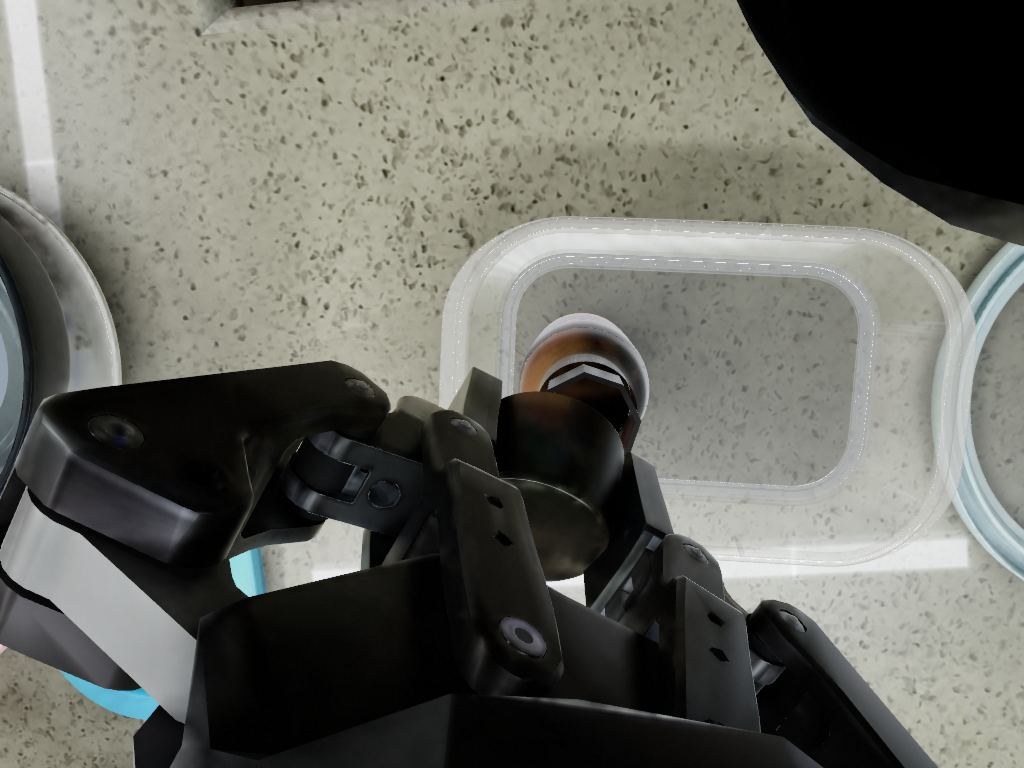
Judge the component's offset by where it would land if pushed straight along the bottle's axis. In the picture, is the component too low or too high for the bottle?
It's too high in the picture.
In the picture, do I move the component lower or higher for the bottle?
Move it lower in the picture.
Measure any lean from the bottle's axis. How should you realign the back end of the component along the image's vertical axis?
Tilt it up
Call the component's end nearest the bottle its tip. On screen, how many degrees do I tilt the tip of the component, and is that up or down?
33°, down
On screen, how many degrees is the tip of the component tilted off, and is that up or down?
33°, up
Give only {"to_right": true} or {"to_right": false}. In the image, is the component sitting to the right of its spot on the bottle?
{"to_right": false}
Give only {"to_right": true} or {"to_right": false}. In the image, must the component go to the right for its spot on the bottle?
{"to_right": true}
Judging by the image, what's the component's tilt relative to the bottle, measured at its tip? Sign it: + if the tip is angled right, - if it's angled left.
10°
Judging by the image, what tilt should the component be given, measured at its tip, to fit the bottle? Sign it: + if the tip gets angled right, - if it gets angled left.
-10°
